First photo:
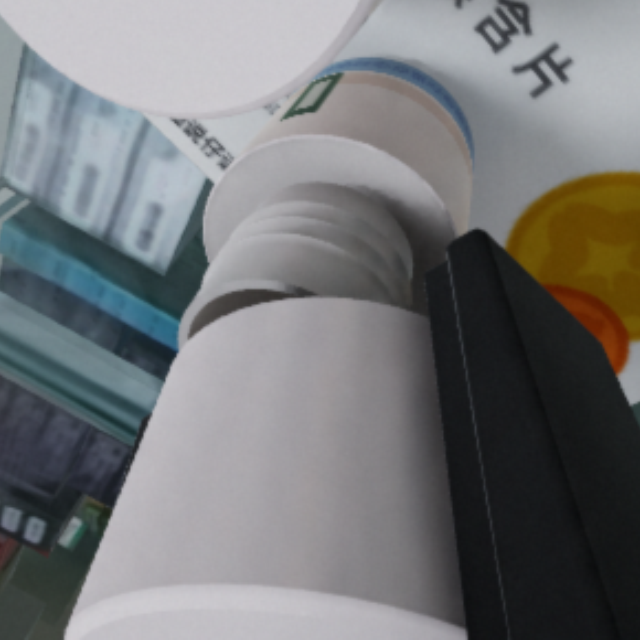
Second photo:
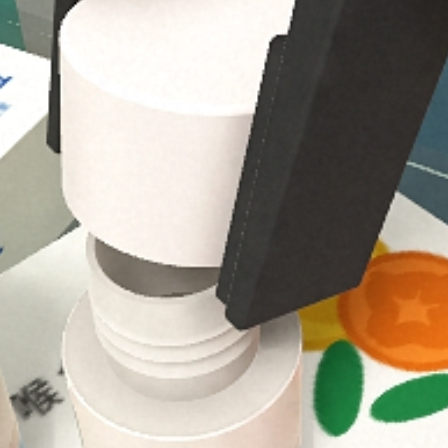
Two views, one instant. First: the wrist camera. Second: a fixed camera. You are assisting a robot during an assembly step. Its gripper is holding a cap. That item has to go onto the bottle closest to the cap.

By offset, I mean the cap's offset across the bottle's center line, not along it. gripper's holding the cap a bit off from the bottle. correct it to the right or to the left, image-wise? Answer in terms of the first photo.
to the left

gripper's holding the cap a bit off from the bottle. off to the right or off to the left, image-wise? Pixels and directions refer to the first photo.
to the right

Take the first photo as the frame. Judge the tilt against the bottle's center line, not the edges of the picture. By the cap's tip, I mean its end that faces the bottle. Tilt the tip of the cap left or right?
Right

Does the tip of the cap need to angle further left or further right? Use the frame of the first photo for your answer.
Further right

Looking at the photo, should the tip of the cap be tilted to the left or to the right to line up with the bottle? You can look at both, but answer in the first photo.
To the right.

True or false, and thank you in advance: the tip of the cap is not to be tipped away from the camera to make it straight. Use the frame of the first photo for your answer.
False
